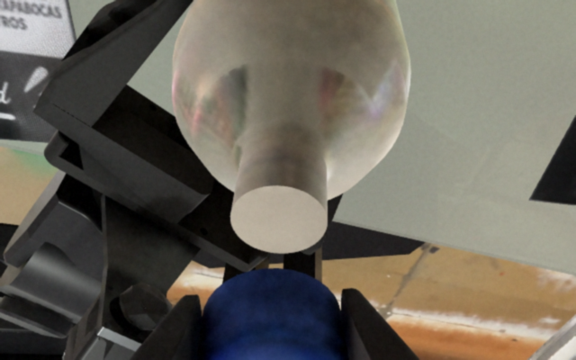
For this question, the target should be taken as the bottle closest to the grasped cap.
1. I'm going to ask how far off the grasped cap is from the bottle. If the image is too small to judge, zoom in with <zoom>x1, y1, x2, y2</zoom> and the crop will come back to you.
<zoom>120, 90, 390, 360</zoom>
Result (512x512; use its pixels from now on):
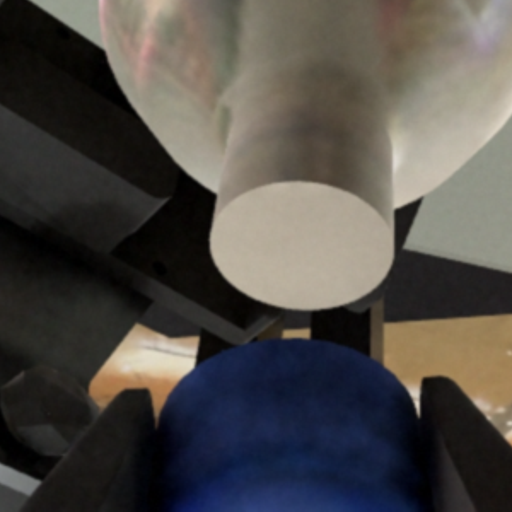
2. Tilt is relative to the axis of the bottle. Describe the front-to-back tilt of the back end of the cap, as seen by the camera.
Leaning toward the camera
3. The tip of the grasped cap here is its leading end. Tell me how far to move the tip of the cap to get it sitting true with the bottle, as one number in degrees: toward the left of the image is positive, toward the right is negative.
-4°
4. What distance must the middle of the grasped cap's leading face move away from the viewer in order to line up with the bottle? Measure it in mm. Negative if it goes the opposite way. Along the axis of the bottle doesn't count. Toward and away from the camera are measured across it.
2
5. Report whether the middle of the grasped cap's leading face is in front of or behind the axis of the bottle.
In front
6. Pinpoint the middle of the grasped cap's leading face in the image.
(288, 438)
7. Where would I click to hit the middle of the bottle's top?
(301, 249)
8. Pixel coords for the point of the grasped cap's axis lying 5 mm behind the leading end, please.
(289, 474)
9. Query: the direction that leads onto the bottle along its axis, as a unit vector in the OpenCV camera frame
[0.05, -0.67, 0.74]
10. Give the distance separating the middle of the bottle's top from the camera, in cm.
13.1 cm
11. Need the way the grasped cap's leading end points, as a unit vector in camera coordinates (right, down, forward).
[-0.04, -0.51, 0.86]
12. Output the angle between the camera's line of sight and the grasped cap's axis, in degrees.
46 deg
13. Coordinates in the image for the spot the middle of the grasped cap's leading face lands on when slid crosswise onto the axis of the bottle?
(284, 447)
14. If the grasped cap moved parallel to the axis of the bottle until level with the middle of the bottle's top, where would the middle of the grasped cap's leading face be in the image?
(305, 240)
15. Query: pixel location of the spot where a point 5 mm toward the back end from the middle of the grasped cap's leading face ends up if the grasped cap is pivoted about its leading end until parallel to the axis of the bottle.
(285, 480)
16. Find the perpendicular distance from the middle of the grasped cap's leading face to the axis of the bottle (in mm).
2 mm
